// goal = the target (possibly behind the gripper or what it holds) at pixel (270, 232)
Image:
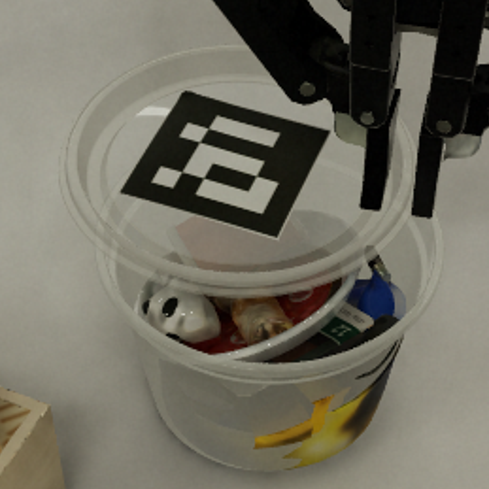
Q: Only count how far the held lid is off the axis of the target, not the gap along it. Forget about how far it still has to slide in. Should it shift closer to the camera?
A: Yes
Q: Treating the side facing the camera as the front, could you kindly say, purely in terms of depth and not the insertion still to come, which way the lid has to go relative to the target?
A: Toward the front
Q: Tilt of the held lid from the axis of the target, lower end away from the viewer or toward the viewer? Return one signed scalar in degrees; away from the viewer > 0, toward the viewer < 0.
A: 1
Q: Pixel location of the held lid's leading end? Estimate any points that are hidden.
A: (241, 172)
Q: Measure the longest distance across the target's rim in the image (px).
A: 331 px
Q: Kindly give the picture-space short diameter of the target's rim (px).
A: 236 px
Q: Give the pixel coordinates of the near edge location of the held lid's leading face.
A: (236, 288)
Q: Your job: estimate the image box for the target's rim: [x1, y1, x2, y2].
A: [104, 125, 433, 361]
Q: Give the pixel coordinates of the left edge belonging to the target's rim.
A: (103, 228)
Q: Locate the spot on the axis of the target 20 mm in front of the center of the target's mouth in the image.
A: (272, 188)
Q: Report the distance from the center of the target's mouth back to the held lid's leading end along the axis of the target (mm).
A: 7.1 mm
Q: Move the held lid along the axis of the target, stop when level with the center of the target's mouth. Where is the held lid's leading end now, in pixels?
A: (240, 187)
